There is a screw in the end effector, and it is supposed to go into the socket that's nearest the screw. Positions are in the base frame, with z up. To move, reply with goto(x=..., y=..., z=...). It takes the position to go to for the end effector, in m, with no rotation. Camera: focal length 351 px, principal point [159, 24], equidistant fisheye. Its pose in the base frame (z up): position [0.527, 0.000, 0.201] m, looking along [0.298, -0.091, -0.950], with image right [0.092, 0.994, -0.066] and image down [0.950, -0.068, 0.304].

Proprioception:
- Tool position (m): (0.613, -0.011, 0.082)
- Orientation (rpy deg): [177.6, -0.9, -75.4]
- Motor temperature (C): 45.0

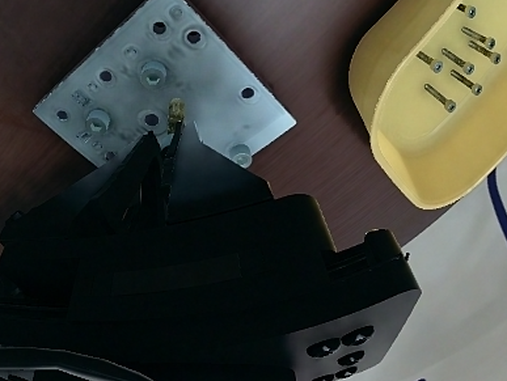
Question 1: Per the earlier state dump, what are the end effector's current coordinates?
(0.613, -0.011, 0.082)

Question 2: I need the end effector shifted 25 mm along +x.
goto(x=0.638, y=-0.011, z=0.082)
